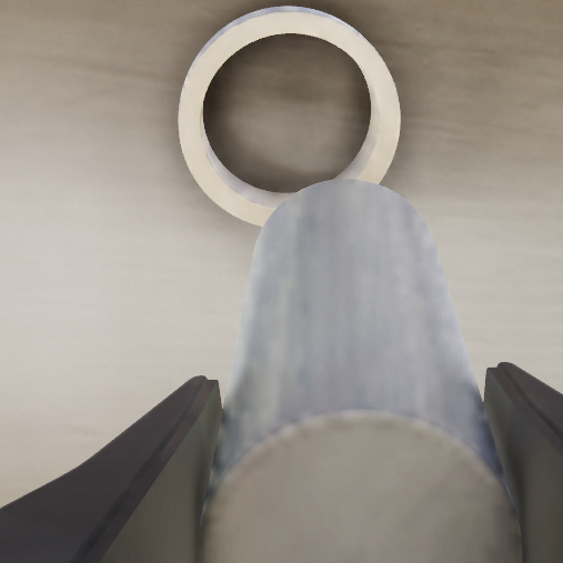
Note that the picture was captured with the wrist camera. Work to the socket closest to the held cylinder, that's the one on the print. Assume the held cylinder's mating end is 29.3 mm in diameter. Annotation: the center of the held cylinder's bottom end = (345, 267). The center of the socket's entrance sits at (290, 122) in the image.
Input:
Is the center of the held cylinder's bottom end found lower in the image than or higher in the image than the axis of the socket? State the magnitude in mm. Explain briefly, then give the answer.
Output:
Leading end at (345, 267), socket at (290, 122)
Gap along the axis ≈ 35.8 mm
Pushed straight in, it lands at (328, 216)
Its miss has a component of 94.7 px toward the bottom of the picture
Scale that way ≈ 5.34 px/mm
Offset = 94.7 / 5.34 = 17.7 mm
So: 17.7 mm lower

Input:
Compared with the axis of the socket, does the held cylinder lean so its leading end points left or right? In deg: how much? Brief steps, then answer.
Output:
Leading end at (345, 267)
50 mm back along its center line: (353, 393)
If it were straight, that would be at (382, 379)
The difference has a component of 29.1 px left
At about 8.32 px/mm, that's 29.1 / 8.32 = 3.5 mm
Its rear end leans asin(3.5 / 50) = 4° that way, so its leading end points right
So: 4° right

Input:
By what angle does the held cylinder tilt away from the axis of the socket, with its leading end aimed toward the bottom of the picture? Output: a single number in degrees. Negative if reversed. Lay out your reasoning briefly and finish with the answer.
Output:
Leading end at (345, 267)
50 mm back along its center line: (353, 393)
If it were straight, that would be at (382, 379)
The difference has a component of 13.6 px toward the bottom of the picture
At about 7.98 px/mm, that's 13.6 / 7.98 = 1.7 mm
Its rear end leans asin(1.7 / 50) = 2° that way, so its leading end points toward the top of the picture
So: -2

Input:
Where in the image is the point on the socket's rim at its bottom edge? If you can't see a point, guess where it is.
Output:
(291, 209)

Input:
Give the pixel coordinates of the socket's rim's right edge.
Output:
(379, 120)

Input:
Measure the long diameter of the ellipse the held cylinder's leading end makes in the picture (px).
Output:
186

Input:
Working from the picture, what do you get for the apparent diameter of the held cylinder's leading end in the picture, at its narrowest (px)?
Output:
176

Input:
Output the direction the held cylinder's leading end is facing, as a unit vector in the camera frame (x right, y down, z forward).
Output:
[-0.05, -0.19, 0.98]

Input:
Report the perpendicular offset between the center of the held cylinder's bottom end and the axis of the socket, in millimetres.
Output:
19.0
